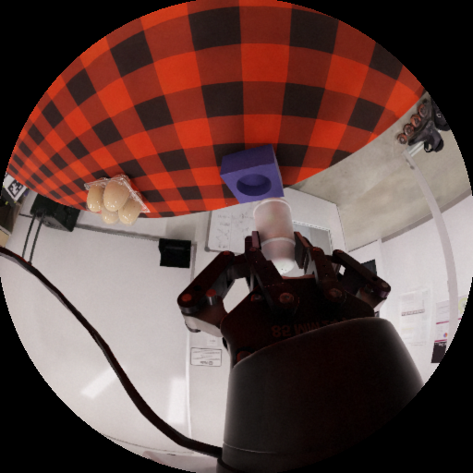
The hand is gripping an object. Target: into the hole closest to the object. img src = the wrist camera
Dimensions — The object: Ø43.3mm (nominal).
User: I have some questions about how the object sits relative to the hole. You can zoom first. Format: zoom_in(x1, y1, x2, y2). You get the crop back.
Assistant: zoom_in(170, 110, 360, 300)
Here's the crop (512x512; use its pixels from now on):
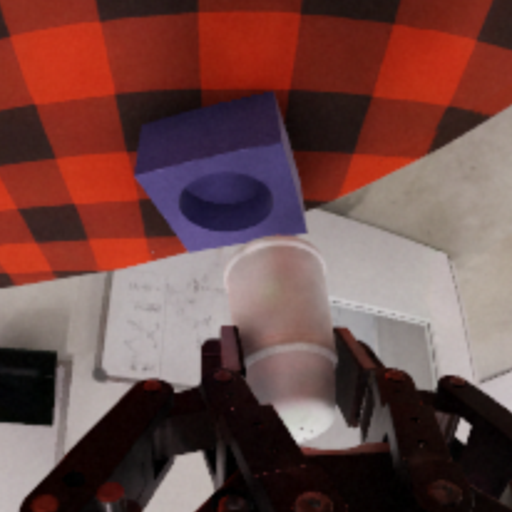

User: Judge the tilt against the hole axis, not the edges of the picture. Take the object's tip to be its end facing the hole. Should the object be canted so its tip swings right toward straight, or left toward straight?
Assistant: Right

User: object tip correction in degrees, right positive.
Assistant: 3

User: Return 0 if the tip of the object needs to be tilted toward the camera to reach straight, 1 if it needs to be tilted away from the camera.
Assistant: 0

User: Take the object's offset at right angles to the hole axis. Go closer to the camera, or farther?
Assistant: Farther.

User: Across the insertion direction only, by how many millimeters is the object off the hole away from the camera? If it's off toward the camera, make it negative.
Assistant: -4 mm
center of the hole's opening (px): x=226, y=204
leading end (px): x=274, y=271
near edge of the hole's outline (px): x=222, y=172
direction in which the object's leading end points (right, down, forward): [0.02, -0.84, 0.55]
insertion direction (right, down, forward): [0.04, -0.93, 0.37]
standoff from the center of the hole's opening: 0.041 m
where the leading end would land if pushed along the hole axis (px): x=268, y=197
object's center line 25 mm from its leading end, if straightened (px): x=277, y=325
